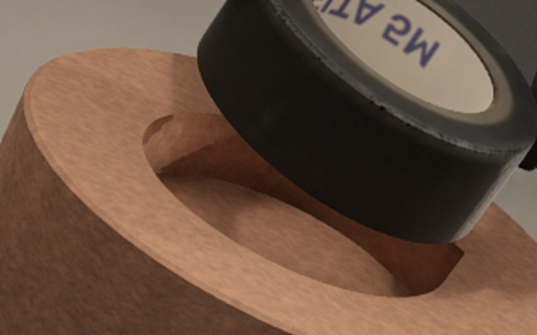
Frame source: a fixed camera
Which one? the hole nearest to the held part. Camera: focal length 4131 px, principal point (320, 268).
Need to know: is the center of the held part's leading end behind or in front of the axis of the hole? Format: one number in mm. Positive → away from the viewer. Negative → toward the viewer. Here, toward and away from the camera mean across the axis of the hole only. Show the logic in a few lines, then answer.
Leading end at (348, 135), hole at (307, 205)
Gap along the axis ≈ 11.7 mm
Pushed straight in, it lands at (316, 201)
Its miss has a component of 7.0 px away from the viewer
Scale that way ≈ 2.47 px/mm
Offset = 7.0 / 2.47 = 2.8 mm
Answer: 2.8
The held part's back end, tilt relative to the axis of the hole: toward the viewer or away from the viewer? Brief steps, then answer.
If it were straight, the held part would be seen about 70° from end-on
It's seen about 67° from end-on
Its back end leans 70 - 67 = 3° toward the viewer, so its leading end points away from the viewer
Answer: toward
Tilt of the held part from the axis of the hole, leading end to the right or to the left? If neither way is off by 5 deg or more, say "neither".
left
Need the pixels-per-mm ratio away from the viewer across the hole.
2.5
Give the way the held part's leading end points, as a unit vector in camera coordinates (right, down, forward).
[-0.53, 0.74, 0.42]
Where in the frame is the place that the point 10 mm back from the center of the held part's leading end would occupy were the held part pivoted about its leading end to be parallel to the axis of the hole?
(376, 77)
